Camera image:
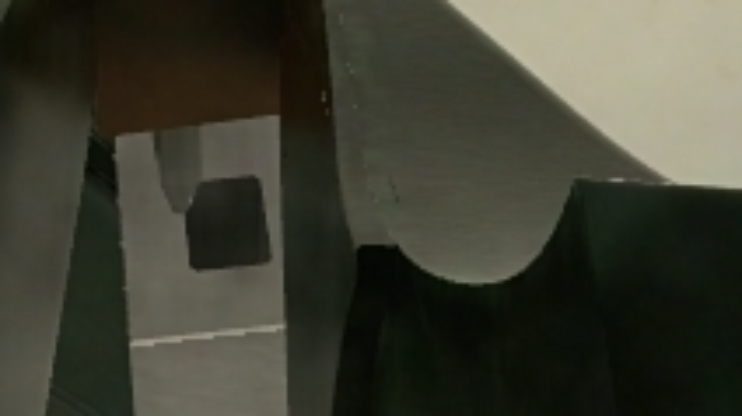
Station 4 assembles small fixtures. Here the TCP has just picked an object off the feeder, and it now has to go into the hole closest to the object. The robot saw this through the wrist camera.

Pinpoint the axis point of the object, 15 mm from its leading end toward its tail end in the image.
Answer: (176, 105)
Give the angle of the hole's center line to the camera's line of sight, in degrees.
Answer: 34.3
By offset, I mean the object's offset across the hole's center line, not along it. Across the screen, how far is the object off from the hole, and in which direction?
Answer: 4.9 mm to the left
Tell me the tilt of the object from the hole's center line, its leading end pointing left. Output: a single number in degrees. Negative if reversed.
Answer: +1.0
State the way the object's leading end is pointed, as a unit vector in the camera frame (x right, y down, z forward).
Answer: [-0.03, 0.75, 0.66]
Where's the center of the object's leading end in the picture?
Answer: (177, 200)
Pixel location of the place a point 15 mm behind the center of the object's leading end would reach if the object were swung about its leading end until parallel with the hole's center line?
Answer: (173, 105)
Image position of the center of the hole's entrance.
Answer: (225, 222)
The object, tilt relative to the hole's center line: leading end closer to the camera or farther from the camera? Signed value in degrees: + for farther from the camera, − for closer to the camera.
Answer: -0.2
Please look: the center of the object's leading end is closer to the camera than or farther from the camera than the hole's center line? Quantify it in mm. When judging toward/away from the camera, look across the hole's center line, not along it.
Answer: 4.9 mm closer
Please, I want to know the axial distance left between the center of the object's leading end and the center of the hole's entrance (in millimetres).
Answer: 11.4
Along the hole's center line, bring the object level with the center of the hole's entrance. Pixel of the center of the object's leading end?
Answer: (179, 264)
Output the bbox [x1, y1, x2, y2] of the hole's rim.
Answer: [180, 174, 273, 272]
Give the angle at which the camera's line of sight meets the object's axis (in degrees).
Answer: 35.2
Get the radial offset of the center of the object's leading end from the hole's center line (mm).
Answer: 7.0
